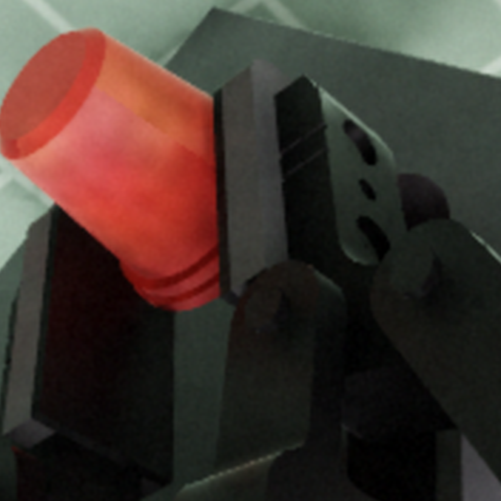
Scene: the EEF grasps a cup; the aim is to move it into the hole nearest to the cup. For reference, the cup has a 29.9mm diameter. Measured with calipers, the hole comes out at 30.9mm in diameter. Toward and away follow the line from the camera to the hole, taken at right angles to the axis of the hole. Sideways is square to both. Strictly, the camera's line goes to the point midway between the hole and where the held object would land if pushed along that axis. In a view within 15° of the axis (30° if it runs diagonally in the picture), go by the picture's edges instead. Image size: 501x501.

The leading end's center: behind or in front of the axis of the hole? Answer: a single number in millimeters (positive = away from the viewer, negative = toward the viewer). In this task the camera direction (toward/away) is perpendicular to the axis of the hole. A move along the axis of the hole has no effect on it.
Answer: 2

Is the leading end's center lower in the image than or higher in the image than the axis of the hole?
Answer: lower

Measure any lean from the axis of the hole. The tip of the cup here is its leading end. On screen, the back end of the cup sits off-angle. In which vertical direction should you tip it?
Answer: Up

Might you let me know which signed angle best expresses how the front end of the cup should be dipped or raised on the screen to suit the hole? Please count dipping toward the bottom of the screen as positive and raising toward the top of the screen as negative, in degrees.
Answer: +4°

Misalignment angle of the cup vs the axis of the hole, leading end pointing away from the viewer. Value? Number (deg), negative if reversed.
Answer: 4

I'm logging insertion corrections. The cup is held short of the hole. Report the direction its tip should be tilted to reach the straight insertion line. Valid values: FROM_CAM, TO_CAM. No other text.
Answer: TO_CAM

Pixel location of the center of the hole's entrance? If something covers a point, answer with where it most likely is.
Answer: (361, 260)

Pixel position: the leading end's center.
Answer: (216, 213)

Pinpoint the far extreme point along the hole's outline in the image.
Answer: (317, 224)

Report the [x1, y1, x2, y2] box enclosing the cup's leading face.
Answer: [138, 120, 299, 311]

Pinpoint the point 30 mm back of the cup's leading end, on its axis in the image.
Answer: (49, 91)

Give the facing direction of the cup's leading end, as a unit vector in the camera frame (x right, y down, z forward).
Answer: [0.64, 0.51, 0.57]

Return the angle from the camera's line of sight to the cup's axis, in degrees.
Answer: 58°

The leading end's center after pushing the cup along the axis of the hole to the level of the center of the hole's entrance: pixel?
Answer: (317, 299)

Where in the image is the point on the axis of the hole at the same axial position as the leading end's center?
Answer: (262, 171)

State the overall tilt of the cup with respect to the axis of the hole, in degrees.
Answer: 5°
